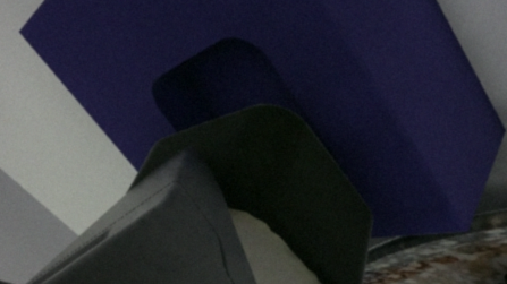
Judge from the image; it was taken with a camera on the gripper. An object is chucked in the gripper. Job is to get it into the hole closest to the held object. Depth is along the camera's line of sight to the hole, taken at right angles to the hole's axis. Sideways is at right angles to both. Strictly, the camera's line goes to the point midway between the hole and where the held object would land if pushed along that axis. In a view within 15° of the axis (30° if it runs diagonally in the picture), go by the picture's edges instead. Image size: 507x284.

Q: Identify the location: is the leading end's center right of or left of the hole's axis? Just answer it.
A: right
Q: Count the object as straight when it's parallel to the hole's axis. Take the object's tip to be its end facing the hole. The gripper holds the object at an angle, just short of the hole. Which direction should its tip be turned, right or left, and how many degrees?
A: Right, 14 degrees
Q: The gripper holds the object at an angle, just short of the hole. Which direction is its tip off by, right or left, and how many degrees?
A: Left, 14 degrees
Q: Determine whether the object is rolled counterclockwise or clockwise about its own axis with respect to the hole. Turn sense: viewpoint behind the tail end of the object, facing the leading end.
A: clockwise
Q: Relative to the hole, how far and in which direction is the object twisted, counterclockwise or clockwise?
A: It's twisted 6° clockwise.
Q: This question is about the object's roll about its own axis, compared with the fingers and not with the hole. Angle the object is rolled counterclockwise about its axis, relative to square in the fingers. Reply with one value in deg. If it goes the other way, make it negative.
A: -6
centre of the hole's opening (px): [241, 135]
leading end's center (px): [261, 183]
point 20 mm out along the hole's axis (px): [192, 191]
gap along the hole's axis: 9.1 mm
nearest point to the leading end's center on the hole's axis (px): [220, 159]
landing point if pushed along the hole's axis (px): [281, 158]
